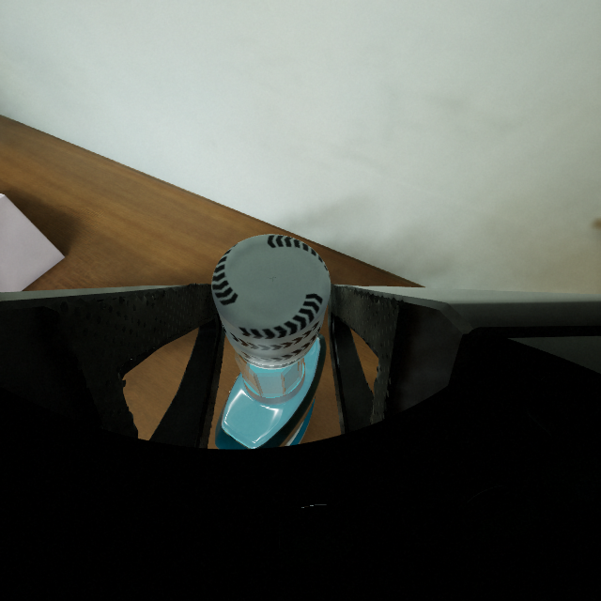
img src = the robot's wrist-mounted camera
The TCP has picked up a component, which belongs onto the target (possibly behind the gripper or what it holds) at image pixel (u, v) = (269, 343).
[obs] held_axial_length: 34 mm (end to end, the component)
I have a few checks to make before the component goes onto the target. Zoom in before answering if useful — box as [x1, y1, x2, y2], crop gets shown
[140, 210, 370, 440]
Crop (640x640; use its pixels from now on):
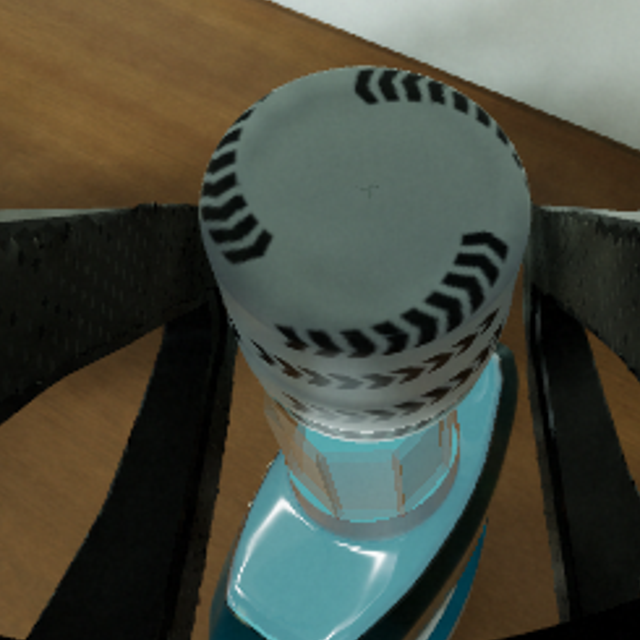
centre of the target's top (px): [360, 371]
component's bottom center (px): [371, 321]
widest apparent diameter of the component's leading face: 243 px
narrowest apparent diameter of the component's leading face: 226 px
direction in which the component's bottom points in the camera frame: [-0.08, 0.45, 0.89]
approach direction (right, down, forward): [-0.02, 0.58, 0.81]
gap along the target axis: 3.6 mm
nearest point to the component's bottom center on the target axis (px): [358, 359]
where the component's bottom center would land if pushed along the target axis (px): [373, 334]
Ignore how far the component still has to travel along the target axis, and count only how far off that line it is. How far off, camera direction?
5.2 mm too far from the camera.
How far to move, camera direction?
5.2 mm toward the camera.
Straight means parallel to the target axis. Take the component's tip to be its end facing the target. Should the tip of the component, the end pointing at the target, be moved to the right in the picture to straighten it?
Yes
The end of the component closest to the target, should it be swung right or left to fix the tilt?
It should be swung right.
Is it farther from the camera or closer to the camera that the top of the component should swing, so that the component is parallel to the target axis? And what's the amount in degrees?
9° farther
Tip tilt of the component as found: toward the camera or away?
As found, the tip is tilted 9° away from the camera.
